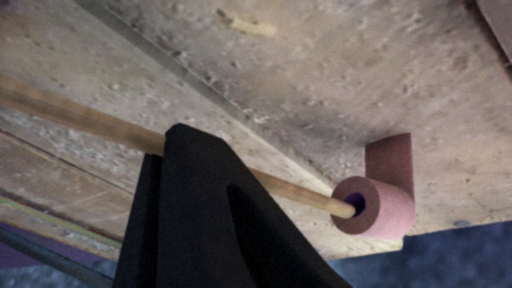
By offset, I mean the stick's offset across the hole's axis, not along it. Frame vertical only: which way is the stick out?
Toward the bottom
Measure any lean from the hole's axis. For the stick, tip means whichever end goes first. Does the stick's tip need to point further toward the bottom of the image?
No
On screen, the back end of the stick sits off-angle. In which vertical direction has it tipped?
Up
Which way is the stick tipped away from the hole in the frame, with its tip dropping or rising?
dropping
